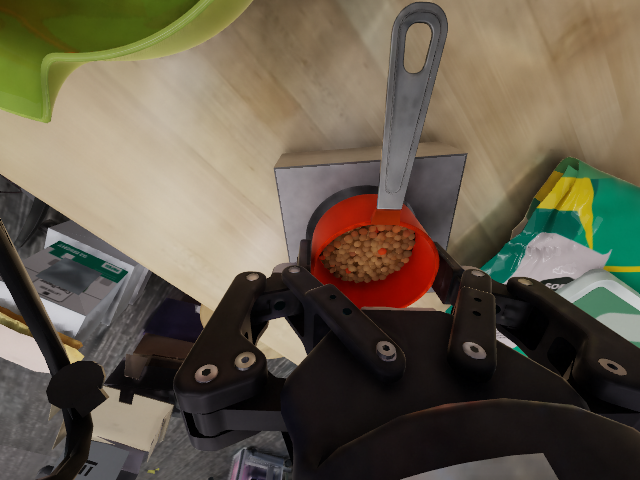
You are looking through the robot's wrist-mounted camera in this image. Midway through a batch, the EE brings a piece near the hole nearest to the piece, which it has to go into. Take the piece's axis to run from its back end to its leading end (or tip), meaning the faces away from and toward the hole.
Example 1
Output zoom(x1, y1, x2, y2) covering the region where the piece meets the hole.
zoom(250, 150, 450, 350)
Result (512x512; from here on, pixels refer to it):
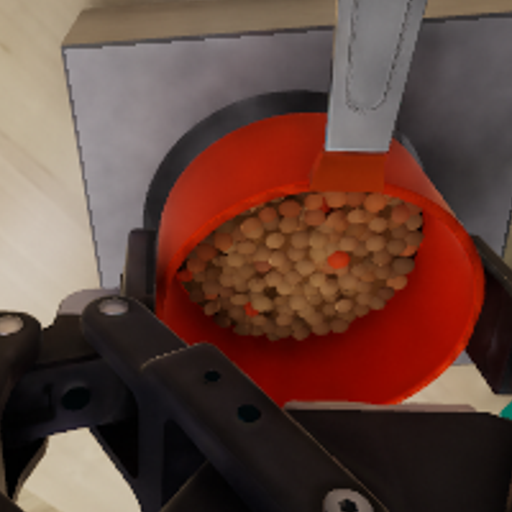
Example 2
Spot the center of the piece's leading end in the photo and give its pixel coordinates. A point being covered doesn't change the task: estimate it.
(293, 235)
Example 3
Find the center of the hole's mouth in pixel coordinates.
(284, 227)
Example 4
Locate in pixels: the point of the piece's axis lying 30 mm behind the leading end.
(314, 310)
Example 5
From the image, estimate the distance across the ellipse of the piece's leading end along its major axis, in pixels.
275 px
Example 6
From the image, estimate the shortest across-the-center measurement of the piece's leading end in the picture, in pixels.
218 px
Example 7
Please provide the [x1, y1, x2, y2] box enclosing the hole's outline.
[143, 91, 429, 337]
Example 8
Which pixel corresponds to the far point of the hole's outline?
(314, 333)
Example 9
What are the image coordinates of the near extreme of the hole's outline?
(247, 97)
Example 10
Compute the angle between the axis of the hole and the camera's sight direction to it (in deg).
32°
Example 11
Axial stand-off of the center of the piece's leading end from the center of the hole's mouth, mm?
6 mm
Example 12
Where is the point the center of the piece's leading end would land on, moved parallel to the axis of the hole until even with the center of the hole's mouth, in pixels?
(290, 224)
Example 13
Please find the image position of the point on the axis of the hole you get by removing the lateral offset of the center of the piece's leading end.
(288, 239)
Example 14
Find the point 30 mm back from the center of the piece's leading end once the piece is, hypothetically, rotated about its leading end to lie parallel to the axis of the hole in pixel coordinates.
(313, 303)
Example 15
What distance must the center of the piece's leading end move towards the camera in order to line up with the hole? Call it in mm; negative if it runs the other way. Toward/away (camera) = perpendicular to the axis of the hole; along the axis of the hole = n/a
-1
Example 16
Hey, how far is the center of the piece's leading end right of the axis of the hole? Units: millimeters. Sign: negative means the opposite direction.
2
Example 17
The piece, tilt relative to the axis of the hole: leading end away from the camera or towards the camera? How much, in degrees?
Towards, 4°
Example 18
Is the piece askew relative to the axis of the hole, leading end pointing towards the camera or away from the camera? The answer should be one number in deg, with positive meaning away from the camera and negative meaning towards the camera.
-4
